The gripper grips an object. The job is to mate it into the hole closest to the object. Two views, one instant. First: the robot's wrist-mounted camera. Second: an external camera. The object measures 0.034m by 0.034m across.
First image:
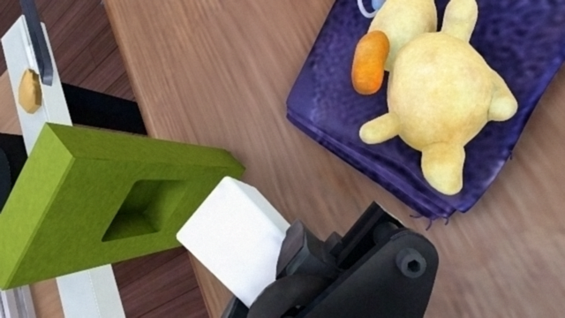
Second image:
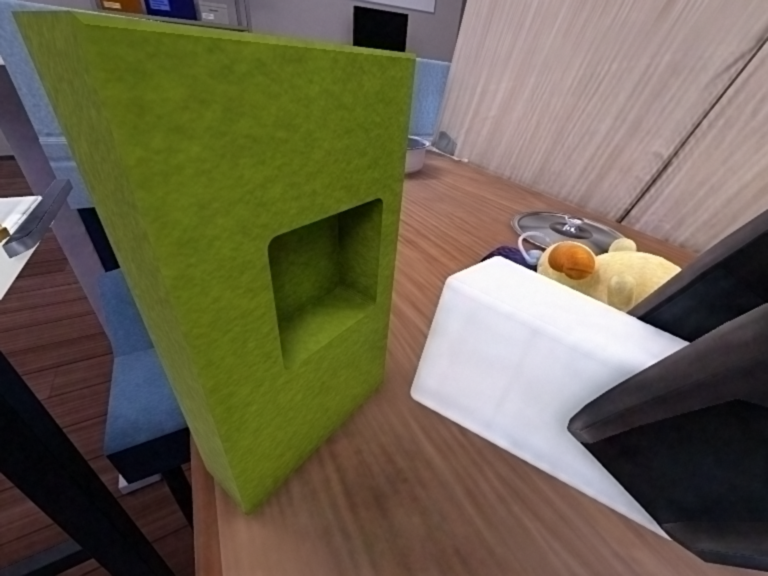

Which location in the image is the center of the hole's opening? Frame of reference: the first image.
(149,208)

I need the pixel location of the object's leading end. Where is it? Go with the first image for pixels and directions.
(217,208)

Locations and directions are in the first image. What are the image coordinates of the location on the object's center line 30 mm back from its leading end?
(262,254)

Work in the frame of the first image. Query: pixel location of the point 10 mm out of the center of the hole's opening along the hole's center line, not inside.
(162,222)

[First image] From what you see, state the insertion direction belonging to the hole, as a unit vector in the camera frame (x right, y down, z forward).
[-0.71, -0.59, 0.38]

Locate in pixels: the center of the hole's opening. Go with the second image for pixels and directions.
(335,282)

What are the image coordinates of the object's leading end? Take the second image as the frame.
(454,320)

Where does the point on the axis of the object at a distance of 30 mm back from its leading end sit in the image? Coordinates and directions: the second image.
(571,379)

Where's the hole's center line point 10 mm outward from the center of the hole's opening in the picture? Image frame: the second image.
(367,298)

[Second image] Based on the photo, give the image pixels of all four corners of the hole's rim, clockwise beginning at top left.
(265,239), (383,196), (375,307), (284,373)

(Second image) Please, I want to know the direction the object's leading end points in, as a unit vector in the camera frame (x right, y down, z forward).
[-0.79, -0.40, 0.47]

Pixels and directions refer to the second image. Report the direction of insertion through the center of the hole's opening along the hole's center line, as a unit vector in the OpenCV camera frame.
[-0.80, -0.38, 0.47]

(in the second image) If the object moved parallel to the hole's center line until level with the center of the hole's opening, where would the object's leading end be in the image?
(381,285)

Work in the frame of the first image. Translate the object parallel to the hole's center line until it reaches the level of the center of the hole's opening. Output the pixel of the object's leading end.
(186,176)

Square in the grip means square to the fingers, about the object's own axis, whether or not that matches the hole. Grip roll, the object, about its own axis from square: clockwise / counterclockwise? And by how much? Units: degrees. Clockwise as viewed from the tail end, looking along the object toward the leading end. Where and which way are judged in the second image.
Clockwise, 7 degrees

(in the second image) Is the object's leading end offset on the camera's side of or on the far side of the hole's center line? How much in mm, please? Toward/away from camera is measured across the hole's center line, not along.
Far side, 21.9 mm

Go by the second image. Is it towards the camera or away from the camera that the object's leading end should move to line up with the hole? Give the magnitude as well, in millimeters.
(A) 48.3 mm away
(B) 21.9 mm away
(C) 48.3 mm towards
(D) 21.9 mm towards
D

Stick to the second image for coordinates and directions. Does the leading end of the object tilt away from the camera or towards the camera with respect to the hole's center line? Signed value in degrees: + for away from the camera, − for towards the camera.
0

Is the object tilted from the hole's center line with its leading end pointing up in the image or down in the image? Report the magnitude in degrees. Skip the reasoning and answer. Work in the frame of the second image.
Up, 1 degree

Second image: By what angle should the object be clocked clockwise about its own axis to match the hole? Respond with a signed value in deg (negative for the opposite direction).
-13
